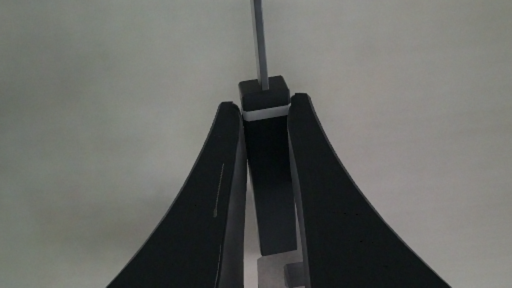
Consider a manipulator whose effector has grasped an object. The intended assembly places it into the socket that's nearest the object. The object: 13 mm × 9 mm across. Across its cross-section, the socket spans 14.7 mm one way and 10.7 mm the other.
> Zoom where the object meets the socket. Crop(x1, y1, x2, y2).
crop(210, 128, 370, 288)
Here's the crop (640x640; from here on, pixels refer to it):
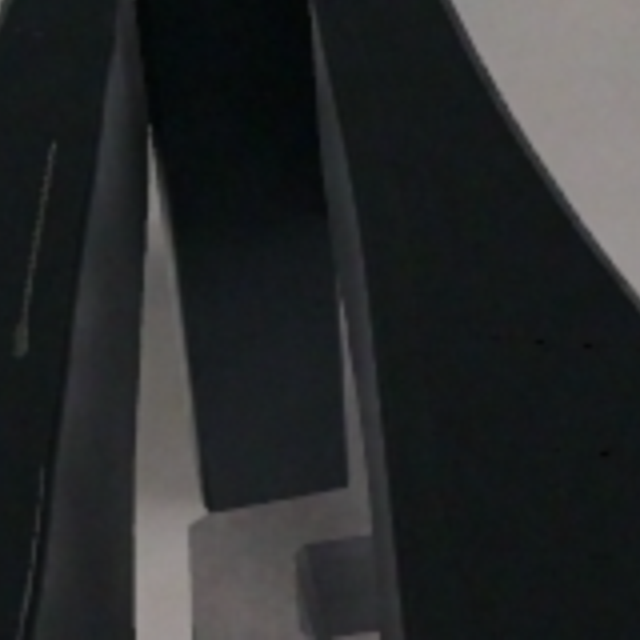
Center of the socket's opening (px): (376, 581)
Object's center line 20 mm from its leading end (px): (255, 303)
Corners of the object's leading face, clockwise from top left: (189, 444), (330, 418), (354, 494), (206, 522)
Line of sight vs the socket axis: 38 degrees
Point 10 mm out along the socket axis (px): (360, 507)
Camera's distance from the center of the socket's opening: 16.6 cm
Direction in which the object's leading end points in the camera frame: [0.09, 0.81, 0.58]
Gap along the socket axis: 12.3 mm
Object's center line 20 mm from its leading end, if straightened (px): (227, 304)
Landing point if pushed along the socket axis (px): (293, 559)

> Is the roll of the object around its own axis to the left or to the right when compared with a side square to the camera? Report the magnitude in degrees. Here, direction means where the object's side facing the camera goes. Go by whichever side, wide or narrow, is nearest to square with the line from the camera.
8 degrees right

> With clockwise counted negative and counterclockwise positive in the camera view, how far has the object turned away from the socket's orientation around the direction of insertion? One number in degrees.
+8°

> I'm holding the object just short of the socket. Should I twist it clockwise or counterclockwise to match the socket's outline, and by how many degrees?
Clockwise, 8 degrees.

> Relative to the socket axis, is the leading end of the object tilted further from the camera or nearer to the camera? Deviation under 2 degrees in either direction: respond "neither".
neither

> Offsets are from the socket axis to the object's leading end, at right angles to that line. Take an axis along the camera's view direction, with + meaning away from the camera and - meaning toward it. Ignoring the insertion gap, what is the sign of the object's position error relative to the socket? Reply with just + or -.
+

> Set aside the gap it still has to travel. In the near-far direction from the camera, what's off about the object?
It's too far from the camera.

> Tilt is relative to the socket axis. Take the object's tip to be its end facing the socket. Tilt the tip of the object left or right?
Right

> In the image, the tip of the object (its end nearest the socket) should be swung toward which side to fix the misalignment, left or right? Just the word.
right
